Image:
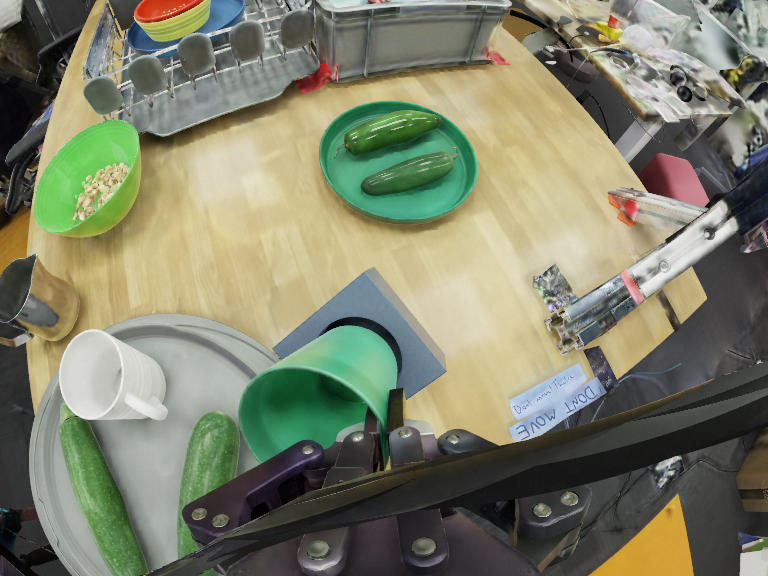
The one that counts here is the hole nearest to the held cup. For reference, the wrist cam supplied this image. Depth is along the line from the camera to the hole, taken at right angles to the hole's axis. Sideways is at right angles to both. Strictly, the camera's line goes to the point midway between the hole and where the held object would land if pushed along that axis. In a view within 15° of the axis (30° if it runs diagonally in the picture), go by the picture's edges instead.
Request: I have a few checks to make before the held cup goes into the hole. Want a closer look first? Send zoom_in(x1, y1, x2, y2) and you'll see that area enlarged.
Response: zoom_in(230, 200, 450, 420)
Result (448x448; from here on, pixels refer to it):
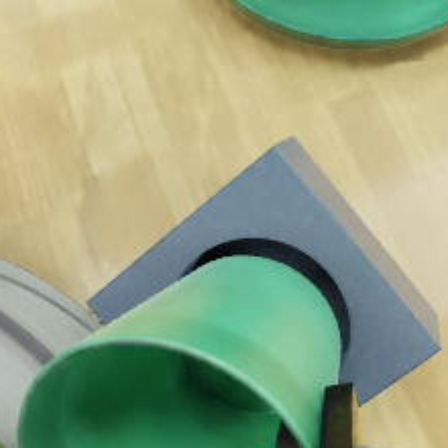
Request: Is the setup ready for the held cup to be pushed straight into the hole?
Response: No. Tilt the held cup's back end 5 deg nearer to the camera, pivoting on its leading end. Then slide it straight in.
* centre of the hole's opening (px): [257, 329]
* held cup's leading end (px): [253, 338]
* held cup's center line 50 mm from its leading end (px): [205, 414]
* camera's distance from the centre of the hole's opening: 24.6 cm
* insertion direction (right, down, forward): [0.12, -0.13, 0.98]
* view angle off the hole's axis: 22 deg
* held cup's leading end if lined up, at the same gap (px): [252, 336]
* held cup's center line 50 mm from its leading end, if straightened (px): [214, 402]
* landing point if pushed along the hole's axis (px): [257, 330]
